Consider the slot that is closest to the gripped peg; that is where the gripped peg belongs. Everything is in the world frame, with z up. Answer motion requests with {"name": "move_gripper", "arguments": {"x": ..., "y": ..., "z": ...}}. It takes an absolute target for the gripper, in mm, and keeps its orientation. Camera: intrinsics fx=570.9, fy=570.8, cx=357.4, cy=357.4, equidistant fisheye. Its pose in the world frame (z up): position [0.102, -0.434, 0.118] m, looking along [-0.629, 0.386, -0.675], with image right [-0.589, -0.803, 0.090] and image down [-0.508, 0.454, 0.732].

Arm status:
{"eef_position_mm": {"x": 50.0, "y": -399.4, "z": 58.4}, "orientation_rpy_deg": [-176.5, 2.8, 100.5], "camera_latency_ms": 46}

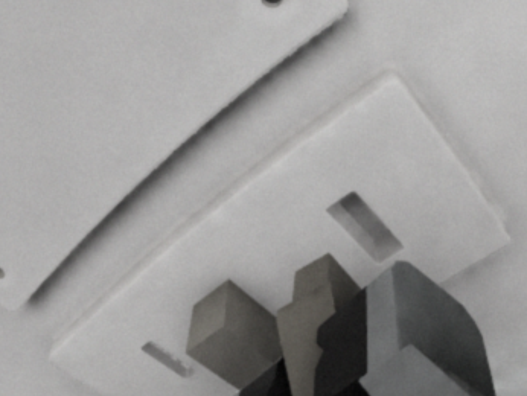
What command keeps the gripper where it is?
{"name": "move_gripper", "arguments": {"x": 50.0, "y": -399.4, "z": 58.4}}
